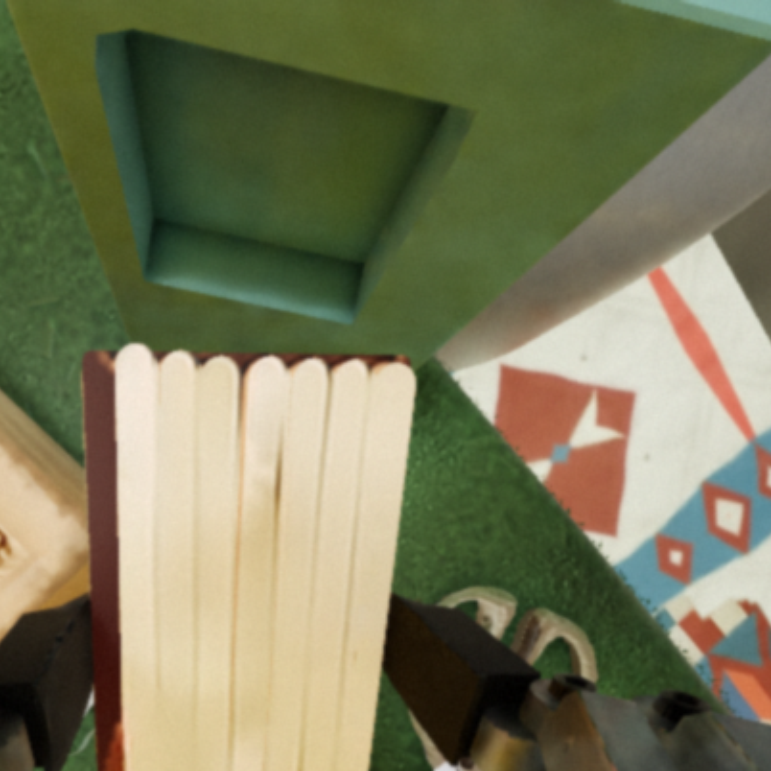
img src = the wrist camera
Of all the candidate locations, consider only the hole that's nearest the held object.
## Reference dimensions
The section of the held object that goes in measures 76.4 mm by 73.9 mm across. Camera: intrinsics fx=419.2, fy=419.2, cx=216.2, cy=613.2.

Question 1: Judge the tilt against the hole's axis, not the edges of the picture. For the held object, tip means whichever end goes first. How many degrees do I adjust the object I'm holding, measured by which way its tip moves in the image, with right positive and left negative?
10°
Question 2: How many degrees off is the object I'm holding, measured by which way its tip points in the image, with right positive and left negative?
-10°
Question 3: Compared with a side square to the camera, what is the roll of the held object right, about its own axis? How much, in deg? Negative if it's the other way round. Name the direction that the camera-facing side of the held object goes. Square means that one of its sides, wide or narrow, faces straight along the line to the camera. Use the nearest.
5
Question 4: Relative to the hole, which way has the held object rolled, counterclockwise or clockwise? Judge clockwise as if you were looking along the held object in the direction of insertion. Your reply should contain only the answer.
clockwise
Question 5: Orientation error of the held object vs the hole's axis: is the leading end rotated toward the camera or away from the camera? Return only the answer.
toward
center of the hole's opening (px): [262, 222]
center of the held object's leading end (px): [236, 394]
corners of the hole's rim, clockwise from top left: [82, 16], [484, 112], [351, 324], [144, 280]
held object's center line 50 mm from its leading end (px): [234, 562]
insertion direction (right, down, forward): [0.18, -0.98, -0.13]
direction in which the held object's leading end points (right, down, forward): [0.00, -0.97, -0.23]
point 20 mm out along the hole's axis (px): [248, 300]
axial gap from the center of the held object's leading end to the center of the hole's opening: 43.9 mm
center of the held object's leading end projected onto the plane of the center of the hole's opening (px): [264, 233]
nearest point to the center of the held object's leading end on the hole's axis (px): [233, 388]
